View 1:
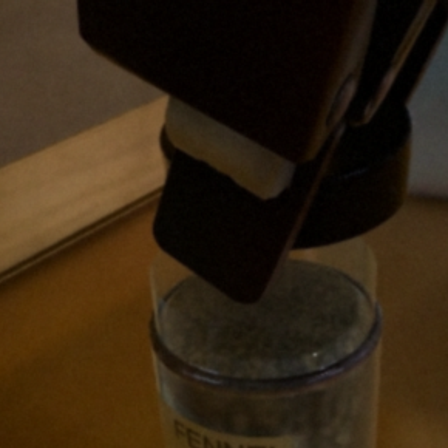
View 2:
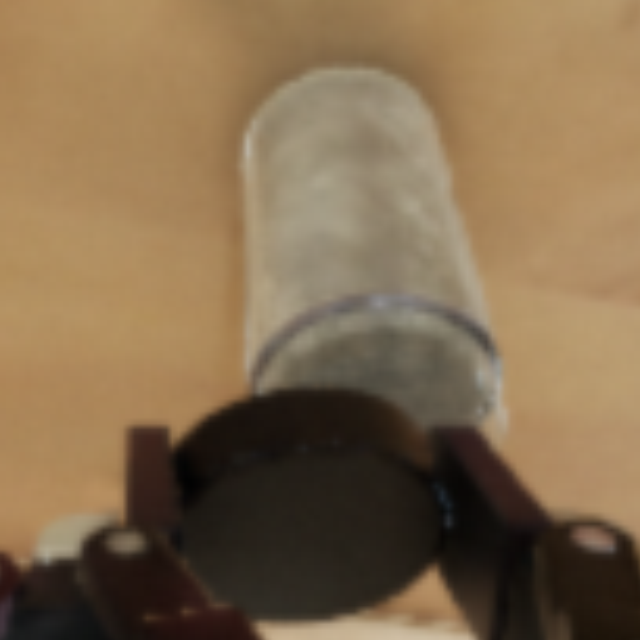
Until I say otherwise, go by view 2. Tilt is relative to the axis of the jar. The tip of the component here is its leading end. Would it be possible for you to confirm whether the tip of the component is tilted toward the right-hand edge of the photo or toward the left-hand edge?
It is tilted toward the left-hand edge.
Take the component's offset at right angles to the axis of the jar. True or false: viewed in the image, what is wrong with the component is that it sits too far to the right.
False
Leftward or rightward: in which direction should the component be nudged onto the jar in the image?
Rightward
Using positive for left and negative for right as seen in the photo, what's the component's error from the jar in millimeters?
+14.4 mm
